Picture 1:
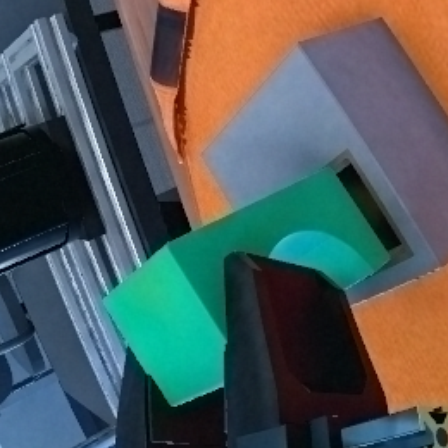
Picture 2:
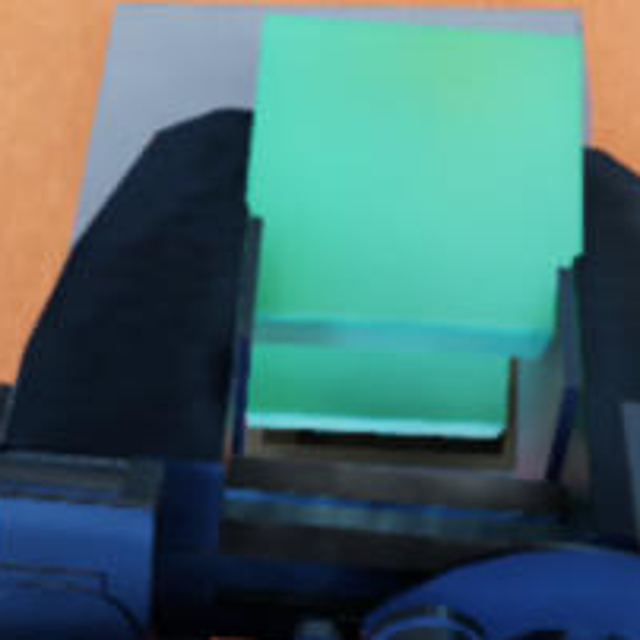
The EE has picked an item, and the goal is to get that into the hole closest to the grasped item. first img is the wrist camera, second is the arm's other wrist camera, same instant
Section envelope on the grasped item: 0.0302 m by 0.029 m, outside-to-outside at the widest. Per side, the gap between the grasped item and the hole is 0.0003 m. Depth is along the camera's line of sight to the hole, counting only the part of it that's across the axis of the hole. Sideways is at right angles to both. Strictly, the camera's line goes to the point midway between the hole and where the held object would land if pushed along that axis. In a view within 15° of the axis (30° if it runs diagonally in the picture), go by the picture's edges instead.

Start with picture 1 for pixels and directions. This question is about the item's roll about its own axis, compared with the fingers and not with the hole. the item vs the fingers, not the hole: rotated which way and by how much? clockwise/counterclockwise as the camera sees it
counterclockwise, 2°
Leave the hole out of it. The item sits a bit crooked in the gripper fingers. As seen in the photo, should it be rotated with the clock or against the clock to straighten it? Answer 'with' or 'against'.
with
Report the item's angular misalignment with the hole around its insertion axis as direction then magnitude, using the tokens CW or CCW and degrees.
CCW 2
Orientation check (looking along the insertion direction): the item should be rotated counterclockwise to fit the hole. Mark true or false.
False
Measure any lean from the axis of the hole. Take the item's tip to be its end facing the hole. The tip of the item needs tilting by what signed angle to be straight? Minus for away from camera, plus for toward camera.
+13°
